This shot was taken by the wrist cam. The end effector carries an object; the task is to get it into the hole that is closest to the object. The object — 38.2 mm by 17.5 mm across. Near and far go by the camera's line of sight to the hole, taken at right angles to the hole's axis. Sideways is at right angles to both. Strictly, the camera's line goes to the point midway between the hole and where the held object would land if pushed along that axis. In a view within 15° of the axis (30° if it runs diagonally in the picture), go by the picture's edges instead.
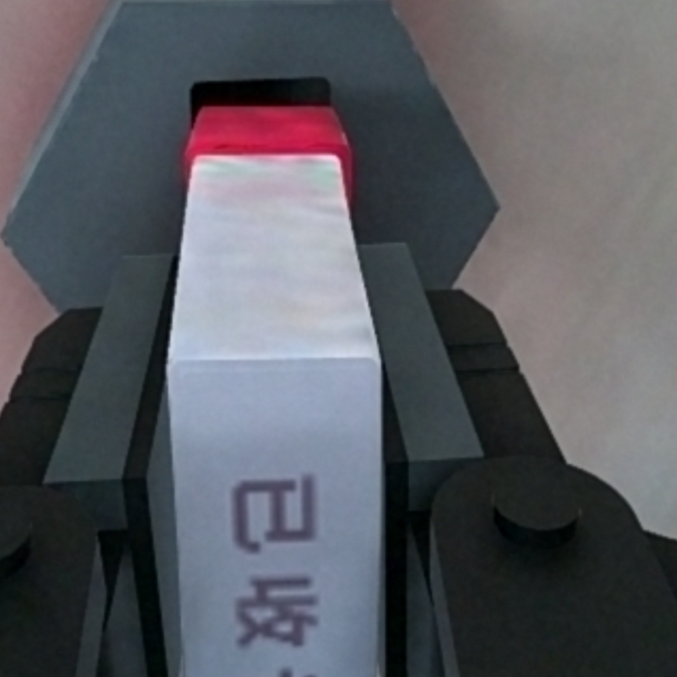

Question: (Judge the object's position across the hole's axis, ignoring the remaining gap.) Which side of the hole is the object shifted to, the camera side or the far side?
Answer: The far side, 1.8 mm.
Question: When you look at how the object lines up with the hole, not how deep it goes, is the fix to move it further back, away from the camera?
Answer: No
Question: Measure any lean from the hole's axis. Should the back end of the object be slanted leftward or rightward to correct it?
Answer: It should be slanted rightward.
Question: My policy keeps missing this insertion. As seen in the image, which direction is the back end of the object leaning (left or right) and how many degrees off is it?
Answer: Left, 7 degrees
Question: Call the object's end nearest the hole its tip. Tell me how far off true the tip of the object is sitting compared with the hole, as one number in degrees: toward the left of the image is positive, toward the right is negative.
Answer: -7°
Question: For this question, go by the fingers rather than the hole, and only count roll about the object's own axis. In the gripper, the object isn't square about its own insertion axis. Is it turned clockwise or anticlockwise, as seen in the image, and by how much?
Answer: clockwise, 2°
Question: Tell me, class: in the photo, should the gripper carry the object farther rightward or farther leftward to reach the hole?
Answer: It should carry it farther rightward.
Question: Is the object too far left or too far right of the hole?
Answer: left
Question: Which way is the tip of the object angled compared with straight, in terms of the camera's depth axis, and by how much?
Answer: Away from the camera, 3°
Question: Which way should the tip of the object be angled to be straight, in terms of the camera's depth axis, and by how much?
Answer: Toward the camera, 3°
